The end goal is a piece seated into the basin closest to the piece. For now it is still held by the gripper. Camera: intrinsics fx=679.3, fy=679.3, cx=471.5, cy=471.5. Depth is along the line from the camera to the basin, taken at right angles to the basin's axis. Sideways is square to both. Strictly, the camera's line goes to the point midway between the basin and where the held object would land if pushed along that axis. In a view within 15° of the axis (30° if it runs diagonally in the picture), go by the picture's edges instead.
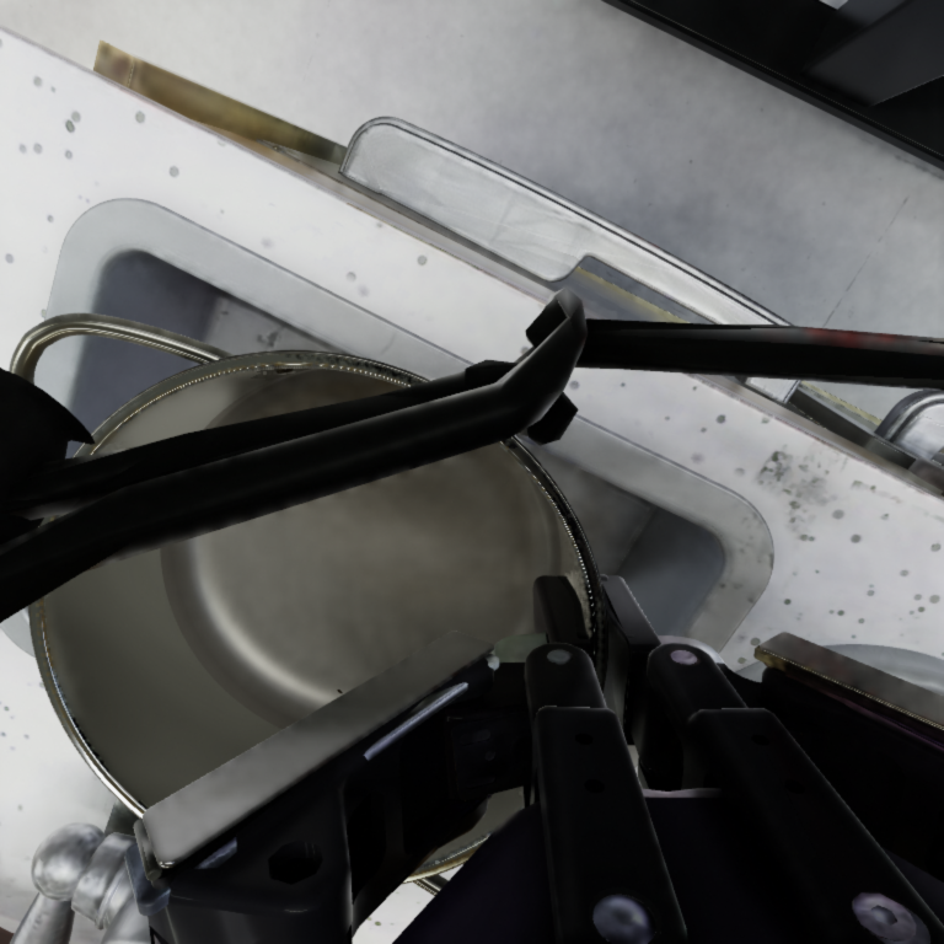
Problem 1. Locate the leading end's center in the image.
(370,551)

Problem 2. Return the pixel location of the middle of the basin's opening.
(342,586)

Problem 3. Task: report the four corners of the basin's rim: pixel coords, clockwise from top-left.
(106,230), (747,546), (524,862), (10,620)

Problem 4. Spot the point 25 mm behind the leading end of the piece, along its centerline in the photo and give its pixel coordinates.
(350,583)

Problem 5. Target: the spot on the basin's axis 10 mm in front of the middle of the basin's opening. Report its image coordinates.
(334,600)

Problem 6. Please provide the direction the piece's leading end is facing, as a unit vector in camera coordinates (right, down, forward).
[0.08, -0.24, 0.97]

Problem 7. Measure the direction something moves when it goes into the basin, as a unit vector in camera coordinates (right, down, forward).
[0.13, -0.33, 0.94]

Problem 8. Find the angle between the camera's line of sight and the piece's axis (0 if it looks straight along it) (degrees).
24.0

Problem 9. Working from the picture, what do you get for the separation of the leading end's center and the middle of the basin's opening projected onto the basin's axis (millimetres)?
25.3

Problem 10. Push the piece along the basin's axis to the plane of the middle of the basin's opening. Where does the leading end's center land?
(390,519)

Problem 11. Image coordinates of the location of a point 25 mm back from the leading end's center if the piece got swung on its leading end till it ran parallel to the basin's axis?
(346,591)

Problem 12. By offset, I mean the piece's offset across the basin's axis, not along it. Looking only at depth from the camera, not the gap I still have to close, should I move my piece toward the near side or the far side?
Toward the far side.

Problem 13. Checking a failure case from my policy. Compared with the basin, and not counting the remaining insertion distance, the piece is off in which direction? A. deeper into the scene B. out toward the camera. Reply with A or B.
B

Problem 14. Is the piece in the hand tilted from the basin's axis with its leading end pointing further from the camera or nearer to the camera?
further

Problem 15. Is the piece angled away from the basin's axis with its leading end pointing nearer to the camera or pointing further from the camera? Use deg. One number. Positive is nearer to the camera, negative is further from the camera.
-6.2

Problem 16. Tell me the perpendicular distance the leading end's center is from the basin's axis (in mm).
32.9
